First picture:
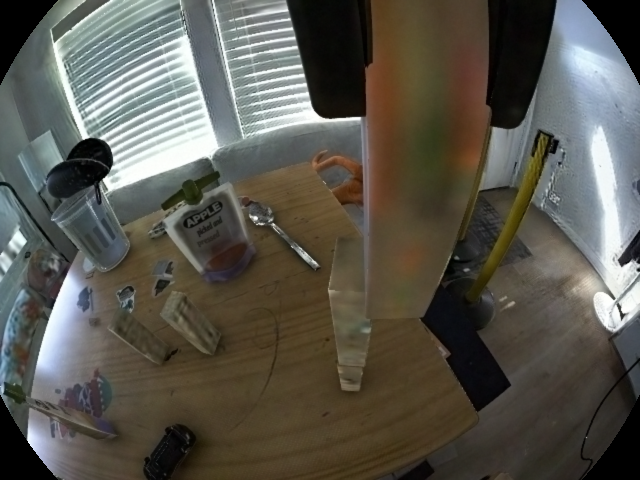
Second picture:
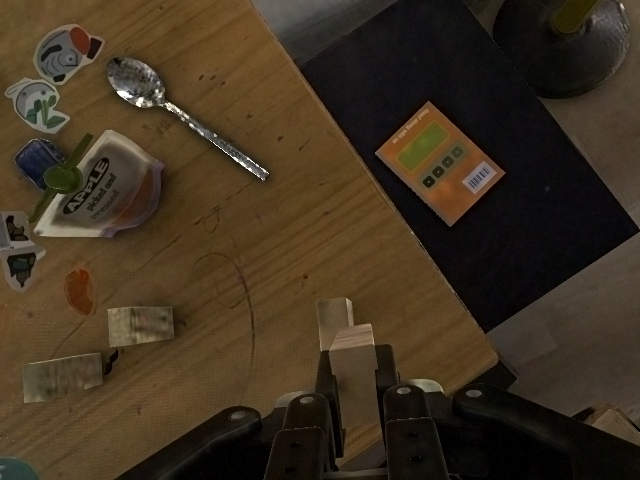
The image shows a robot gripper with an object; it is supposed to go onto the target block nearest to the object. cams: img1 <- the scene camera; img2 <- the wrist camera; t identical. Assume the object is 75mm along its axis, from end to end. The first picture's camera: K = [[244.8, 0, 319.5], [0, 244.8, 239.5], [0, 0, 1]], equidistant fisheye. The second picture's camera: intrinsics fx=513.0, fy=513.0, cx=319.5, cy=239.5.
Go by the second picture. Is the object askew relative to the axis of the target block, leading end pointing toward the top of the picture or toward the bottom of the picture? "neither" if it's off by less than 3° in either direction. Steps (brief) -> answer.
Leading end at (359, 352)
50 mm back along its center line: (359, 370)
If it were straight, that would be at (357, 365)
The difference has a component of 5.2 px toward the bottom of the picture
At about 2.77 px/mm, that's 5.2 / 2.77 = 1.9 mm
Its back end leans asin(1.9 / 50) = 2° that way, so its leading end points toward the top of the picture
Final answer: neither

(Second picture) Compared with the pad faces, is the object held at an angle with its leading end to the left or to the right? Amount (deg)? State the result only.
1° left

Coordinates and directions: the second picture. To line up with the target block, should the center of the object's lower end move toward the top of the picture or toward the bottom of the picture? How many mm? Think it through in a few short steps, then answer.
Leading end at (359, 352), target block at (333, 324)
Gap along the axis ≈ 8.8 mm
Pushed straight on, it lands at (359, 350)
Its miss has a component of 25.9 px toward the bottom of the picture
Scale that way ≈ 2.09 px/mm
Offset = 25.9 / 2.09 = 12.4 mm
Final answer: 12.4 mm up

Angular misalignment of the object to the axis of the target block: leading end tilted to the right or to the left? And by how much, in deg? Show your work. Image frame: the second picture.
Leading end at (359, 352)
50 mm back along its center line: (359, 370)
If it were straight, that would be at (357, 365)
The difference has a component of 1.6 px to the right
At about 2.71 px/mm, that's 1.6 / 2.71 = 0.6 mm
Its back end leans asin(0.6 / 50) = 1° that way, so its leading end points to the left
Final answer: 1° left

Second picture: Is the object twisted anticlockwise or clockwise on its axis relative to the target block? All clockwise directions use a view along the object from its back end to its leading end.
anticlockwise

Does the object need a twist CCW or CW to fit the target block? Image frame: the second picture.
It needs a 3° twist CW.

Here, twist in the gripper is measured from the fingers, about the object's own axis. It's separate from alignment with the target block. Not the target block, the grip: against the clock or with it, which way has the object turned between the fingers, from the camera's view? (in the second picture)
against

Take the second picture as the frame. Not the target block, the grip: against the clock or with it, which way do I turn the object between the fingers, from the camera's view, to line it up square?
with
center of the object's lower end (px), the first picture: (391, 278)
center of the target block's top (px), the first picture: (354, 261)
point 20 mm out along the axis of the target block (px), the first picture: (352, 214)
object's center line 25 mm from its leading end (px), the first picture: (402, 206)
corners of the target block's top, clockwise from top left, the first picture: (336, 235), (376, 236), (376, 292), (327, 290)
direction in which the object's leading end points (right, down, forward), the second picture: [0.08, 0.08, 0.99]
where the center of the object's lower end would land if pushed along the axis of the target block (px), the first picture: (388, 296)
